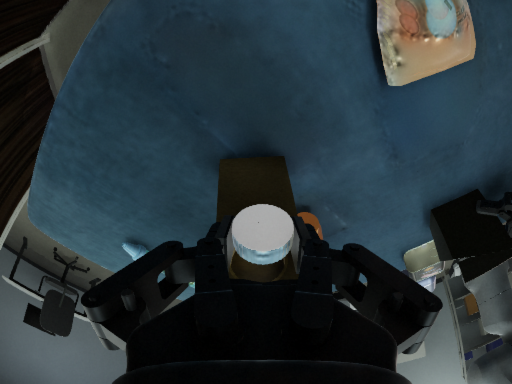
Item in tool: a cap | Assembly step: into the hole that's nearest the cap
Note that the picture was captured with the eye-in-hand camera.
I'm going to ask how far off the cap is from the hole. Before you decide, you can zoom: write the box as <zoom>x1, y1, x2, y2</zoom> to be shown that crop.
<zoom>210, 200, 330, 320</zoom>
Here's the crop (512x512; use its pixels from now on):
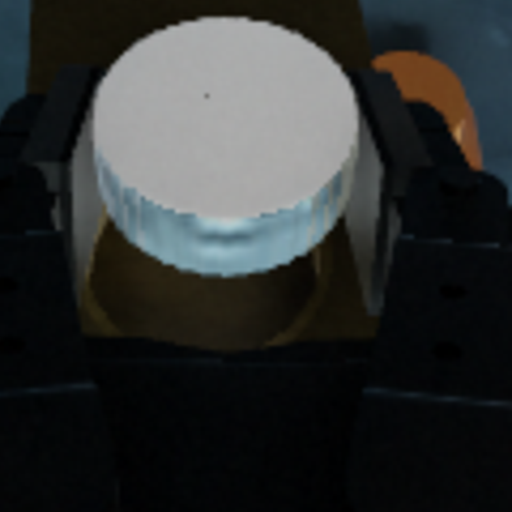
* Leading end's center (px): (224, 167)
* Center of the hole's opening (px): (202, 250)
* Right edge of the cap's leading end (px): (351, 166)
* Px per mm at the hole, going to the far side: 5.3
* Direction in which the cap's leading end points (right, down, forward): [0.01, 0.74, 0.67]
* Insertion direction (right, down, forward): [0.01, 0.66, 0.75]
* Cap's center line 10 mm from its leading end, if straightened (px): (225, 133)
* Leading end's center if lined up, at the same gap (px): (201, 191)
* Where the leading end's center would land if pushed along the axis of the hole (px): (223, 228)
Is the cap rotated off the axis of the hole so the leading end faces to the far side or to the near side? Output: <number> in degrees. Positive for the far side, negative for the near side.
-7
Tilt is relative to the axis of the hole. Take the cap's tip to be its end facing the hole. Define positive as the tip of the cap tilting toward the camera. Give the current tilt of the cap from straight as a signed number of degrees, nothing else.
7
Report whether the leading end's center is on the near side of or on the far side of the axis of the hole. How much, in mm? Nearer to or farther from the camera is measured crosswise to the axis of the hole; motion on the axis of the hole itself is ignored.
Far side, 4 mm
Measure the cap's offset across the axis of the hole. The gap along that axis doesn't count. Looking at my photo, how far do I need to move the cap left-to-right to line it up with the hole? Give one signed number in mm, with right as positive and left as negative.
-4 mm
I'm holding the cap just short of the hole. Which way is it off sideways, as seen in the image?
Right.
